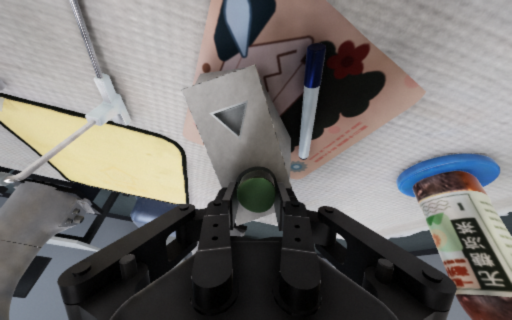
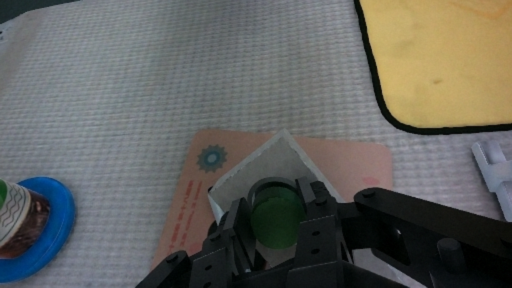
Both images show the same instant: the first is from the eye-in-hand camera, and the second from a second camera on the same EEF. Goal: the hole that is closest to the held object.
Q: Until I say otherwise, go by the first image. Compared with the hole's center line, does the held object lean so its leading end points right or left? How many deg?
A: Right, 6°
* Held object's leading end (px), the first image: (257, 186)
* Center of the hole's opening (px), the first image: (256, 186)
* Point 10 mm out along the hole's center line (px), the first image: (257, 191)
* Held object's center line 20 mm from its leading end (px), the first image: (257, 196)
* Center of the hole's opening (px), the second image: (277, 205)
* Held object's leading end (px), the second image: (277, 210)
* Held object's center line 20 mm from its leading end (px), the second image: (278, 226)
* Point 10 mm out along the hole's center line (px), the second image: (276, 213)
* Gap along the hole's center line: 2.8 mm
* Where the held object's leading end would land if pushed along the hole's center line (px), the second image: (277, 208)
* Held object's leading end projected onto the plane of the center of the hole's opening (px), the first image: (257, 184)

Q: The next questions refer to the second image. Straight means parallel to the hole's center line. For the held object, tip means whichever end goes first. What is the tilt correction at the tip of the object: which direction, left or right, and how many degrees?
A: Right, 4°
